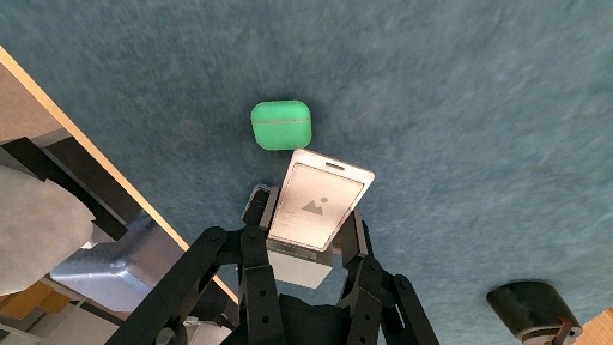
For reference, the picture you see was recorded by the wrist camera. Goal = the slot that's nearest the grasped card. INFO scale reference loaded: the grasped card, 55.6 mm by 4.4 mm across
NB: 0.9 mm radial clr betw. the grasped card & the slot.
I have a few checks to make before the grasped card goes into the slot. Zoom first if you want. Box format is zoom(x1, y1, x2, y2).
zoom(210, 140, 390, 320)
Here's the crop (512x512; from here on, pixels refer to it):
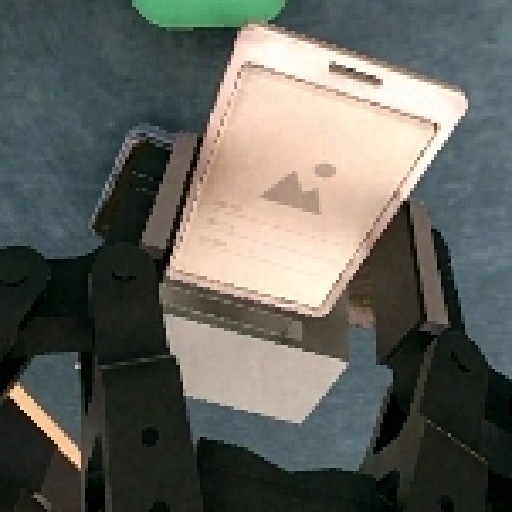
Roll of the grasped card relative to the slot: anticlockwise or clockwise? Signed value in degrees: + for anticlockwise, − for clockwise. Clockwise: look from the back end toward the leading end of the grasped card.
0.6
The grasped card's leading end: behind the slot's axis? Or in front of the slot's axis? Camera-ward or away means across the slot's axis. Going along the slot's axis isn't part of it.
in front
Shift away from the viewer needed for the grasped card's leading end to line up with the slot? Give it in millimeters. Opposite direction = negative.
2.2
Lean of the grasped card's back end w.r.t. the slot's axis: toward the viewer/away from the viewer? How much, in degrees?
0.8° away
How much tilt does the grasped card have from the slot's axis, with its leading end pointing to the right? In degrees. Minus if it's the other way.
-0.2
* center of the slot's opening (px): (211, 306)
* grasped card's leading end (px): (243, 292)
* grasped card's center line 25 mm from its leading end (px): (267, 244)
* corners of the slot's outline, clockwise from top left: (133, 277), (290, 319), (289, 336), (127, 293)
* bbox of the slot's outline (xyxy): [127, 277, 290, 336]
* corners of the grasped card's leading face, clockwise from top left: (163, 265), (321, 307), (321, 319), (160, 276)
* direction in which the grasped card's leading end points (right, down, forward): [-0.31, 0.77, 0.56]
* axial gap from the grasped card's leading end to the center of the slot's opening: 18.5 mm
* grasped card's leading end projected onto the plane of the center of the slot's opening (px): (228, 322)
